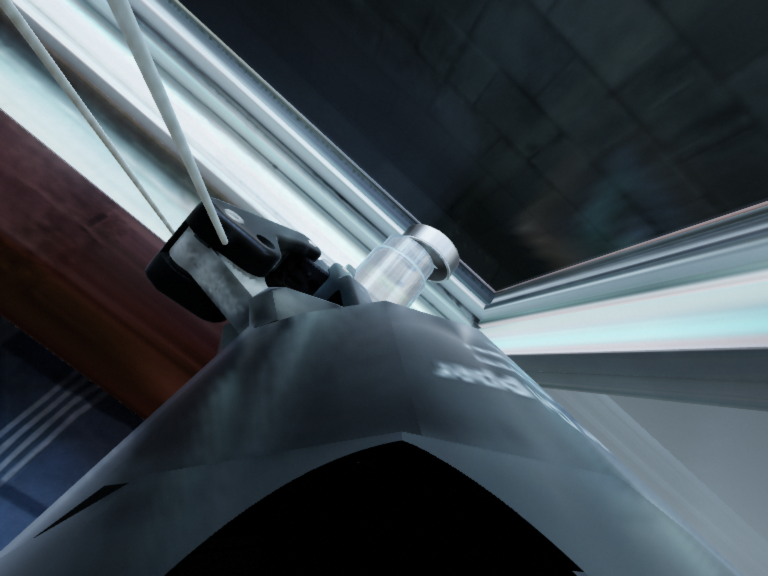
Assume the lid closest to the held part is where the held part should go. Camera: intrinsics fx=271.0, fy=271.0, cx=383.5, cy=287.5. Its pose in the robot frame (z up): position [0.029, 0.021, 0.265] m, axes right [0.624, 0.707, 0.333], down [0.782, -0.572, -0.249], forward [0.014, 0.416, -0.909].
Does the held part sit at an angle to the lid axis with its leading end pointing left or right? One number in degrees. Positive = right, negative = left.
0
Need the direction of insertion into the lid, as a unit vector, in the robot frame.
[-0.19, 0.98, 0.07]
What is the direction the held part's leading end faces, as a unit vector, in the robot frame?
[-0.19, 0.98, 0.06]
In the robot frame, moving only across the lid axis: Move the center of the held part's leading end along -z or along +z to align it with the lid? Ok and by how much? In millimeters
+z, 0.7 mm
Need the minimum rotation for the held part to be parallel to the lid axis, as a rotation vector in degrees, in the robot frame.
[1, 0, 0]
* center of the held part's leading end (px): [409, 255]
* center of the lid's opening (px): [421, 260]
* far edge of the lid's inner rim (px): [412, 270]
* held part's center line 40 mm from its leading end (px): [374, 298]
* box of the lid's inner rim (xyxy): [397, 238, 447, 281]
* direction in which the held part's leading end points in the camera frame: [0.59, -0.72, 0.35]
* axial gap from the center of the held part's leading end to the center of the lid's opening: 2.8 mm
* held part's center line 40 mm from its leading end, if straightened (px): [374, 298]
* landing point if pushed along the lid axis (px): [412, 252]
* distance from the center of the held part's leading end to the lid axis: 8.7 mm
